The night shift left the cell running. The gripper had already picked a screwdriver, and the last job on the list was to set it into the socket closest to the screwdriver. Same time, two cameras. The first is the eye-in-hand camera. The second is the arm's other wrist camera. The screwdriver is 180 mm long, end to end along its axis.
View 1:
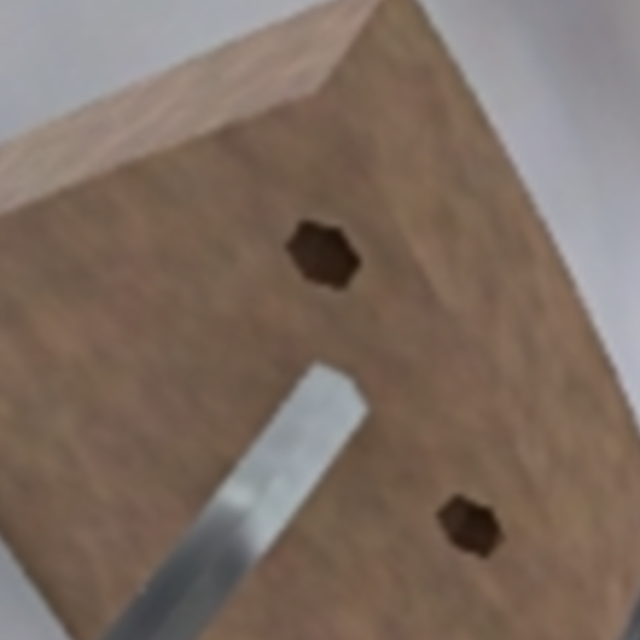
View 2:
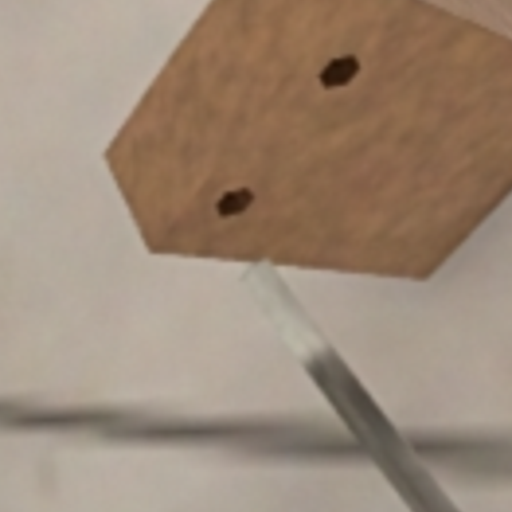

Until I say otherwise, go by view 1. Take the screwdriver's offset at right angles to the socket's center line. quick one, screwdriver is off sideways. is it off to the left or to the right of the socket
to the right
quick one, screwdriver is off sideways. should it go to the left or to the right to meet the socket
to the left
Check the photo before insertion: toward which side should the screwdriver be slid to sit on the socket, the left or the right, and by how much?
The left, 7.2 mm
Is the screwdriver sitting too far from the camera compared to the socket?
No
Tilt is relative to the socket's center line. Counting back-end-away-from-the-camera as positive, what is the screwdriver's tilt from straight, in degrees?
7 degrees
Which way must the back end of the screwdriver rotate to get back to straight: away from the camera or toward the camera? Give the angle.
Toward the camera, 7°
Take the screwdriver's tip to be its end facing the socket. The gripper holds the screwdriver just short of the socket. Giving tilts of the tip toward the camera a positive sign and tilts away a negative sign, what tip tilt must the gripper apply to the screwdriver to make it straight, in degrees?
-7°
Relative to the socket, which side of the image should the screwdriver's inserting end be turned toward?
Left
